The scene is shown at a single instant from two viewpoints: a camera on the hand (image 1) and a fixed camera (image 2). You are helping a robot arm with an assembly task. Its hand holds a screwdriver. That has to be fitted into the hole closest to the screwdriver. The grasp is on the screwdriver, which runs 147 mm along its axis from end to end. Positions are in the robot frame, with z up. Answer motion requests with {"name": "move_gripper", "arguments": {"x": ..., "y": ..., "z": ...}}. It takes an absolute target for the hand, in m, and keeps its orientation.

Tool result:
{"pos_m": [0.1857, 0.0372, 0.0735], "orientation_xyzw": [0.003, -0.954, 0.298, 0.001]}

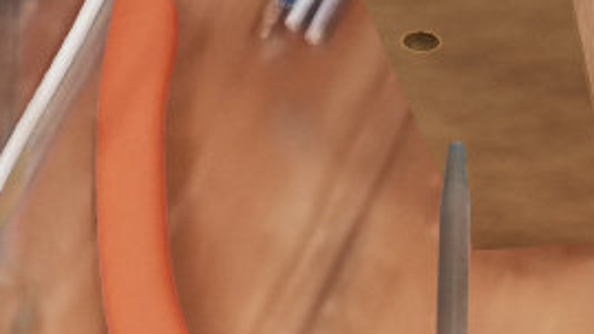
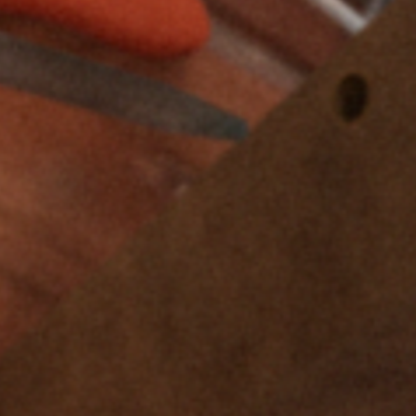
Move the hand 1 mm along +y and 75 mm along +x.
{"name": "move_gripper", "arguments": {"x": 0.2607, "y": 0.0382, "z": 0.0735}}
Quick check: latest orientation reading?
[0.003, -0.954, 0.298, 0.001]
